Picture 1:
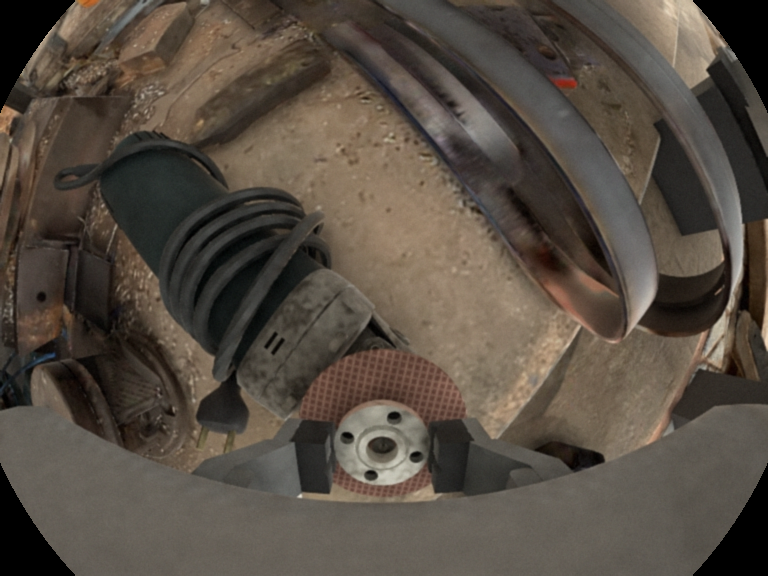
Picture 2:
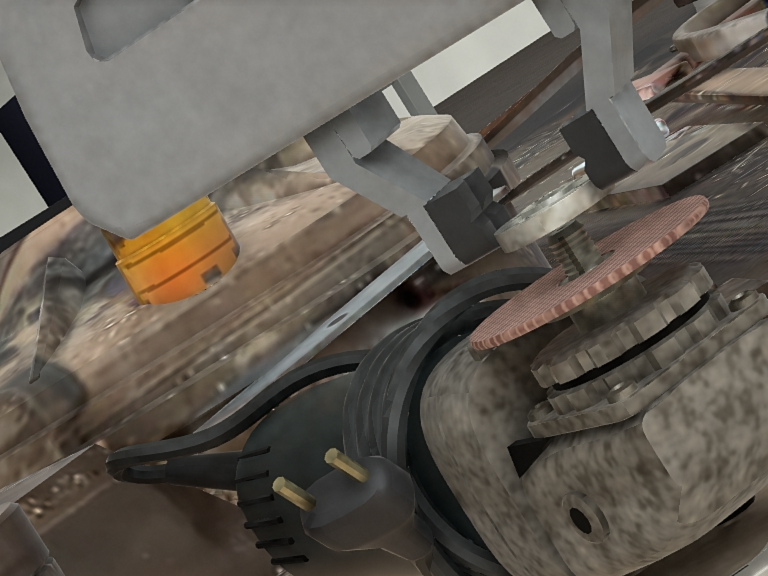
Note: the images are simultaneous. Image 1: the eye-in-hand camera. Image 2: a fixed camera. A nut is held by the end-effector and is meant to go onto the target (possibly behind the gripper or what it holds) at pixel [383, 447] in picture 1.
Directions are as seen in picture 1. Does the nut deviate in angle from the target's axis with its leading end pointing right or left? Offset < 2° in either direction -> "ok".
ok
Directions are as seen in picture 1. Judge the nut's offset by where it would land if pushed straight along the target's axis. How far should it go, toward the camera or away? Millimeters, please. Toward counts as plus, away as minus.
-3.3 mm
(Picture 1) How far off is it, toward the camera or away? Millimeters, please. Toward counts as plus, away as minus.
+3.3 mm
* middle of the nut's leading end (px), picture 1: [382, 441]
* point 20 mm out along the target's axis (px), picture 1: [383, 481]
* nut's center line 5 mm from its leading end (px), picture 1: [382, 448]
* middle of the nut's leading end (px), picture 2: [560, 219]
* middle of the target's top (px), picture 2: [561, 228]
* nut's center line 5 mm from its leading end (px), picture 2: [548, 200]
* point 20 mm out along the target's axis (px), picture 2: [515, 154]
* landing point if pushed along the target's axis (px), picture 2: [563, 225]
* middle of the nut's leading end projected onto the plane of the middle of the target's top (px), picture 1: [382, 438]
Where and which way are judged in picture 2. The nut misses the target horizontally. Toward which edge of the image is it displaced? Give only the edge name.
right
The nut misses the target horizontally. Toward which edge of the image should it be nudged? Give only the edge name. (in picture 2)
left
